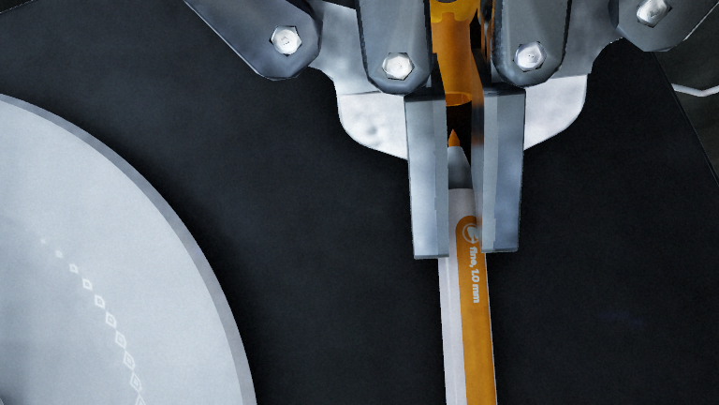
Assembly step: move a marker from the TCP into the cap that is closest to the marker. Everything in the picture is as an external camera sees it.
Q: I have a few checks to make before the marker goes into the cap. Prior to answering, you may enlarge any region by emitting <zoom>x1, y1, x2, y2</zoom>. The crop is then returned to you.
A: <zoom>330, 10, 560, 240</zoom>
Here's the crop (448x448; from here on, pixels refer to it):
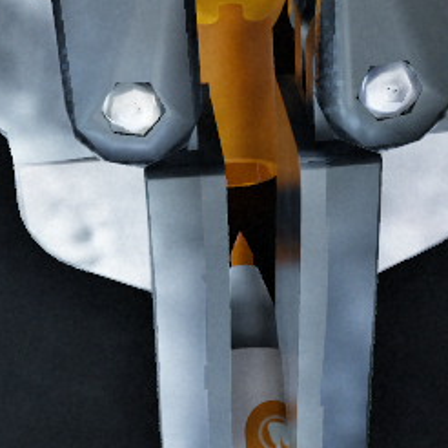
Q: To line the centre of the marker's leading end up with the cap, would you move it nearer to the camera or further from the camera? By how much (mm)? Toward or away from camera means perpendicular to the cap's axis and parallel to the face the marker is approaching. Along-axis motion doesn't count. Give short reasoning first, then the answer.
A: Leading end at (239, 230), cap at (235, 173)
Gap along the axis ≈ 6.9 mm
Pushed straight in, it lands at (237, 175)
Its miss has a component of 1.4 px further from the camera
Scale that way ≈ 2.67 px/mm
Offset = 1.4 / 2.67 = 0.5 mm
Final answer: Nearer, 0.5 mm
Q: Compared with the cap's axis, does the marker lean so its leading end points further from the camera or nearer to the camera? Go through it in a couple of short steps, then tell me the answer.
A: If it were straight, the marker would be seen about 74° from end-on
It's seen about 69° from end-on
Its tail end leans 74 - 69 = 5° nearer to the camera, so its leading end points further from the camera
Final answer: Further
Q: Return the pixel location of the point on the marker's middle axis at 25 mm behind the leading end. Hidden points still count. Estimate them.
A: (254, 435)
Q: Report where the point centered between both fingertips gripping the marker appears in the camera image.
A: (254, 422)
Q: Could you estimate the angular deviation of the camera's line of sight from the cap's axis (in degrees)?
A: 71°
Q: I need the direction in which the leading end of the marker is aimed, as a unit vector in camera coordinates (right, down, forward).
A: [-0.03, -0.97, 0.26]
